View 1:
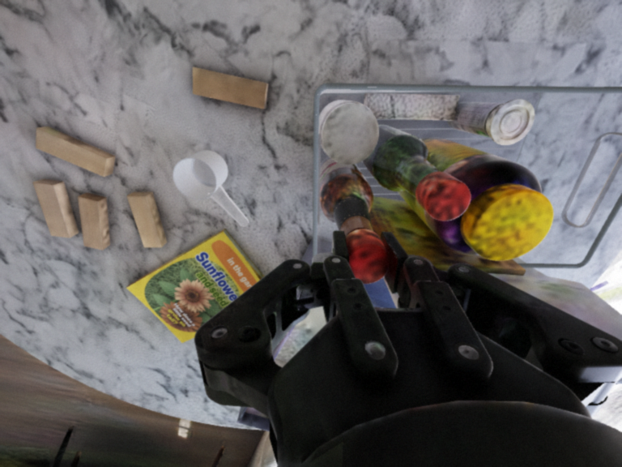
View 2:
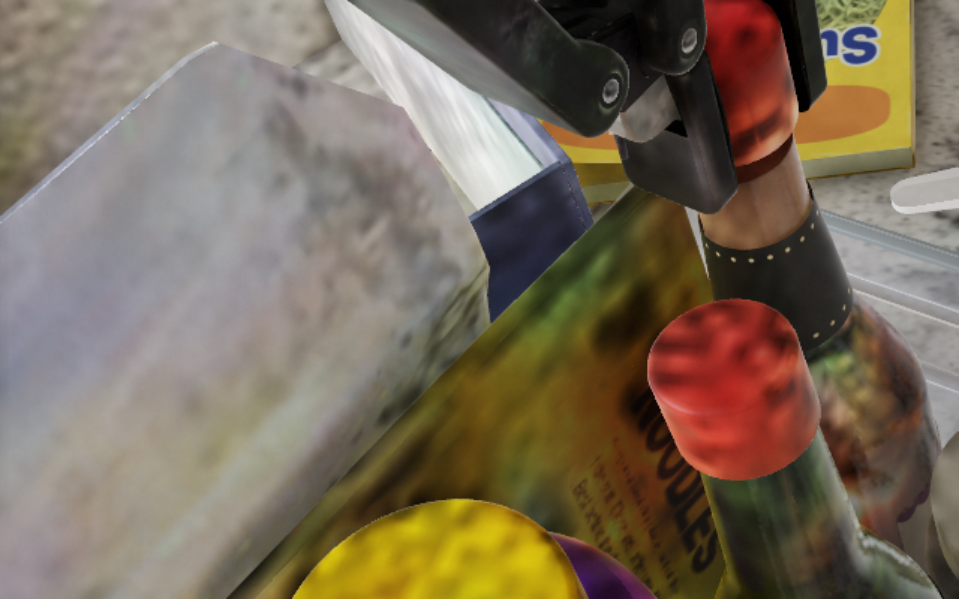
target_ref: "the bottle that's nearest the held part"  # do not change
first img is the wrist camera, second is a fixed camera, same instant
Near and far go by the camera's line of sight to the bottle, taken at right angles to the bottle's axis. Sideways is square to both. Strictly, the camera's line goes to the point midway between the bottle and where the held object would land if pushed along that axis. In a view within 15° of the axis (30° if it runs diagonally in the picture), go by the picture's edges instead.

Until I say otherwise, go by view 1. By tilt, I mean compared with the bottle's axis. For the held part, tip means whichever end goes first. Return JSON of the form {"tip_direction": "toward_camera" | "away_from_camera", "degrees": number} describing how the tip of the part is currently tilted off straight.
{"tip_direction": "away_from_camera", "degrees": 4}

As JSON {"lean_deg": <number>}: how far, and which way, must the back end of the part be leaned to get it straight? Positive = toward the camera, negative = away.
{"lean_deg": -4}
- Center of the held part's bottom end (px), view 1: (361, 247)
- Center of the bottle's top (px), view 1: (360, 242)
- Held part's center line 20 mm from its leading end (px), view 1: (367, 263)
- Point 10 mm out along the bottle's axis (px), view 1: (362, 250)
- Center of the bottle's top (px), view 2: (736, 144)
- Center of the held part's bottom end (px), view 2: (728, 118)
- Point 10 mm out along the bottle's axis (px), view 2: (724, 105)
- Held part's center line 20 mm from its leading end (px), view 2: (711, 37)
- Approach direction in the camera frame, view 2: [0.31, 0.65, 0.69]
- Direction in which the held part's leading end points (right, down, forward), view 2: [0.25, 0.64, 0.73]
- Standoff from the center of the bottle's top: 6 mm
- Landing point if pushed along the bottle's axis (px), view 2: (735, 143)
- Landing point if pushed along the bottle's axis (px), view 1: (359, 242)
